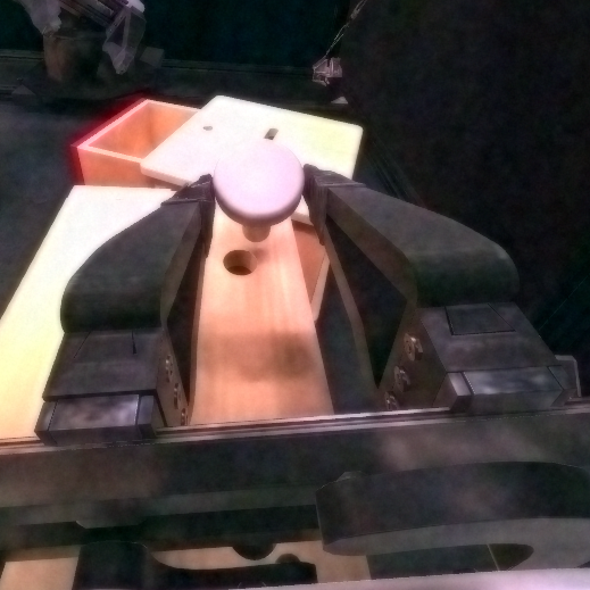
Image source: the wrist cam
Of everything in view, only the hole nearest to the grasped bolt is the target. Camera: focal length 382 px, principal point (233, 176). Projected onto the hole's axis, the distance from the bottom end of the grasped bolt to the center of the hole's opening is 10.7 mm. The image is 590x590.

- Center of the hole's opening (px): (240, 262)
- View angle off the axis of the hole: 43 deg
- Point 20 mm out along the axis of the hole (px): (243, 231)
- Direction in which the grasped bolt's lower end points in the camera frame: [0.04, 0.48, 0.88]
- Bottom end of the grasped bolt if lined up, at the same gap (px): (242, 246)
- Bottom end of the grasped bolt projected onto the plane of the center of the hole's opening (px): (254, 245)
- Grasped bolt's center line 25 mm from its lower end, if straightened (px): (261, 188)
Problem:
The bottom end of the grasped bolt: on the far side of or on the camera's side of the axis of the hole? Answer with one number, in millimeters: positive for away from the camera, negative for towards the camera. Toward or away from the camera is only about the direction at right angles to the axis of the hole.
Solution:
+13
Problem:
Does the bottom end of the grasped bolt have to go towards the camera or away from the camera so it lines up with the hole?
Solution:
Towards
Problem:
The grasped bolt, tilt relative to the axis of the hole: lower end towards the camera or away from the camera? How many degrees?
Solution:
27 deg away
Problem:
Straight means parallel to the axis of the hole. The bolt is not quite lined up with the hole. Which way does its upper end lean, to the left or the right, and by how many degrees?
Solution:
To the left, 2°
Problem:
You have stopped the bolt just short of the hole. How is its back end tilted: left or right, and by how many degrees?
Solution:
Left, 2°
